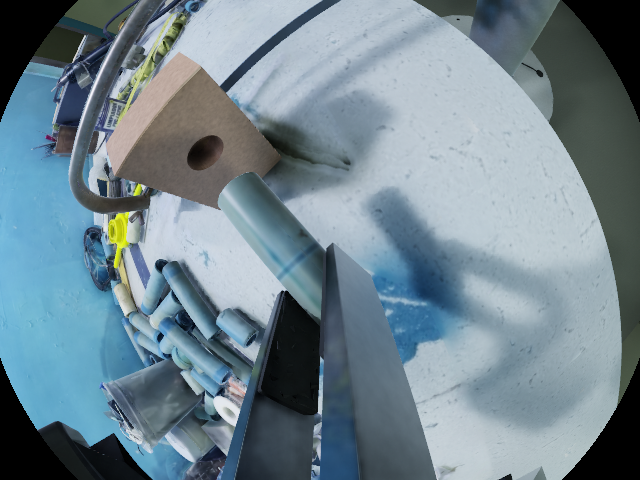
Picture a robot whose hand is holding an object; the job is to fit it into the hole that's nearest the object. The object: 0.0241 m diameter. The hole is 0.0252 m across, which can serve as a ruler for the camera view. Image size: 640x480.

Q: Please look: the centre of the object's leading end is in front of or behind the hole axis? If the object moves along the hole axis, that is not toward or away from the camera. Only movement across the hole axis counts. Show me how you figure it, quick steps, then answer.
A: Leading end at [238, 190], hole at [205, 153]
Gap along the axis ≈ 42.2 mm
Pushed straight in, it lands at [199, 145]
Its miss has a component of 10.1 px toward the viewer
Scale that way ≈ 1.16 px/mm
Offset = 10.1 / 1.16 = 8.7 mm
So: In front

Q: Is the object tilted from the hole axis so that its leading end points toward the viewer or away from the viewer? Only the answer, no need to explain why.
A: Toward

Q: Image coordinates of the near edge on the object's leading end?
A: [230, 181]

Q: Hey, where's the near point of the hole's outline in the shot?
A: [196, 141]

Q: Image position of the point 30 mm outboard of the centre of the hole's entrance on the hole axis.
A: [230, 183]

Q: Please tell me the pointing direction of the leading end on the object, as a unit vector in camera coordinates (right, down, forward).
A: [-0.67, -0.74, 0.08]

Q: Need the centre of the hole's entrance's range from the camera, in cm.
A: 14.9 cm

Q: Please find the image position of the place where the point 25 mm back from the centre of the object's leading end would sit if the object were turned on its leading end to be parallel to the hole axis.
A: [269, 226]
